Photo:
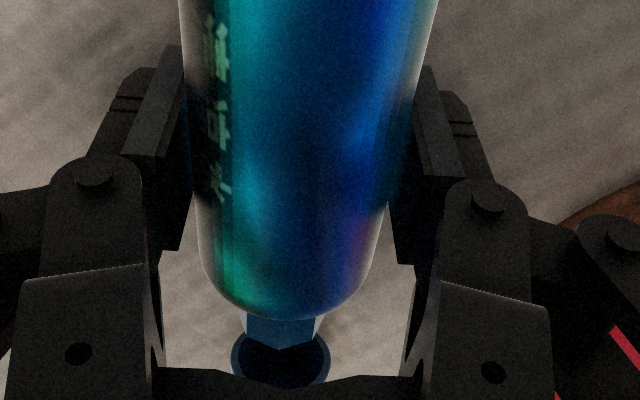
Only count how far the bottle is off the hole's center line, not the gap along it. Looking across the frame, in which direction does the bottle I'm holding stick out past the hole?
To the left.
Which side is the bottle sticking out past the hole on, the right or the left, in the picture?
left
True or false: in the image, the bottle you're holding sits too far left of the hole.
True
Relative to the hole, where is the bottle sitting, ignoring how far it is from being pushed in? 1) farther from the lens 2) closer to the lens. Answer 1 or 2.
2
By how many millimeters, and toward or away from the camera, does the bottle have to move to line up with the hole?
2 mm away from the camera.
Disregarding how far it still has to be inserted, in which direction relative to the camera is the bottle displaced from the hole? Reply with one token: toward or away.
toward
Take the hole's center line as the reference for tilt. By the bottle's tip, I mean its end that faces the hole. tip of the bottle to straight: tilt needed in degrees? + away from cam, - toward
-11°
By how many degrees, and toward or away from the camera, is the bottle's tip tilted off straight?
11 degrees, away from the camera.
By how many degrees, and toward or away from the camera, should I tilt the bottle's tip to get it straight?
11 degrees, toward the camera.
